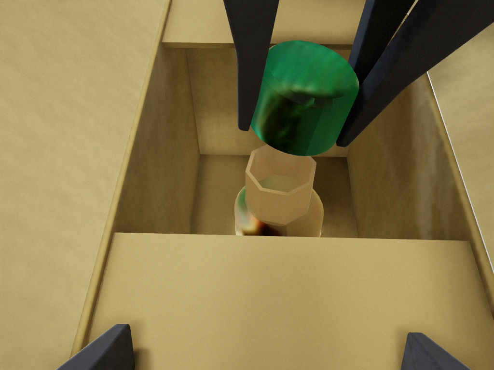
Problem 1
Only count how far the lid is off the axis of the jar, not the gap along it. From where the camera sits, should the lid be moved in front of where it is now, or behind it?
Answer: in front
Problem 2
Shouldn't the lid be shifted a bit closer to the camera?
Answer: Yes
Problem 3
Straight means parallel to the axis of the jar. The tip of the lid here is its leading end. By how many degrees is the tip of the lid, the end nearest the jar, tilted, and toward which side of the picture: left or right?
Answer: 11° to the left
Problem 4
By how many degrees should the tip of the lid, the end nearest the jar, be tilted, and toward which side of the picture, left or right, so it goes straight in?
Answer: 11° to the right
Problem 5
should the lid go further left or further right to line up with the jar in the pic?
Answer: further left
